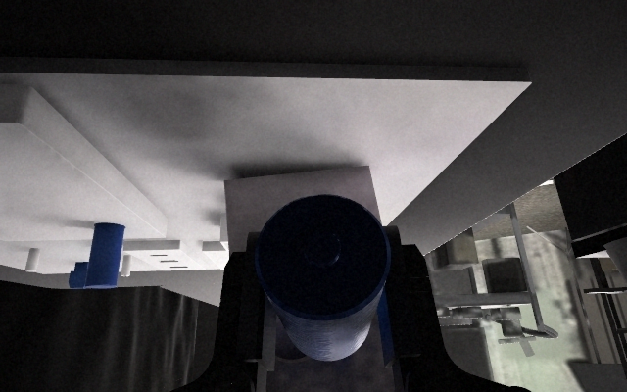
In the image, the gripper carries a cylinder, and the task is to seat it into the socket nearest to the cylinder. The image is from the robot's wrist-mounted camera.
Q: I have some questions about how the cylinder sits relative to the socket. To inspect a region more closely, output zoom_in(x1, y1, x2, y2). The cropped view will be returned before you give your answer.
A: zoom_in(190, 152, 430, 392)
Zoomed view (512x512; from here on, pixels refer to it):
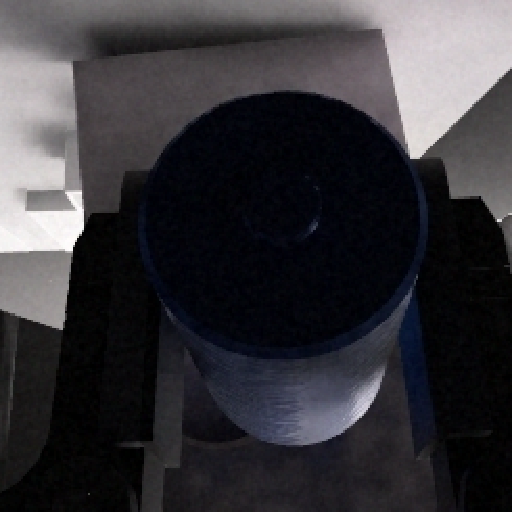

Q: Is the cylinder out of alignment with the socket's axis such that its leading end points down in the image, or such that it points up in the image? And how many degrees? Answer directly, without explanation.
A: down, 12°
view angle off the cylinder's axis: 14°
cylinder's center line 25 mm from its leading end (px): [289, 303]
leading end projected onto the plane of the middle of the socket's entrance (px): [281, 350]
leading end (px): [293, 346]

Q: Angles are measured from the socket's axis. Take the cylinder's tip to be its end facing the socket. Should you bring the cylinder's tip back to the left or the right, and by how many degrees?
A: The left, 7°

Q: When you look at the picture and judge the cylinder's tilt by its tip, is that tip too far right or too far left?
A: The tip is too far right.
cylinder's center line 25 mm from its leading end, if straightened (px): [312, 340]

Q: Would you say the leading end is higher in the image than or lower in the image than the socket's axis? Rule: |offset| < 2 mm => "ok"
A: ok
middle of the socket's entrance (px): [219, 358]
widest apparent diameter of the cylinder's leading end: 188 px
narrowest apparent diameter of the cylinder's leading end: 184 px
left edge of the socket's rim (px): [135, 357]

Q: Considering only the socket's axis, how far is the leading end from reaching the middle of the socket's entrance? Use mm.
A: Hard to tell from nearly end-on: about 14 to 31 mm. A look from the side would help.
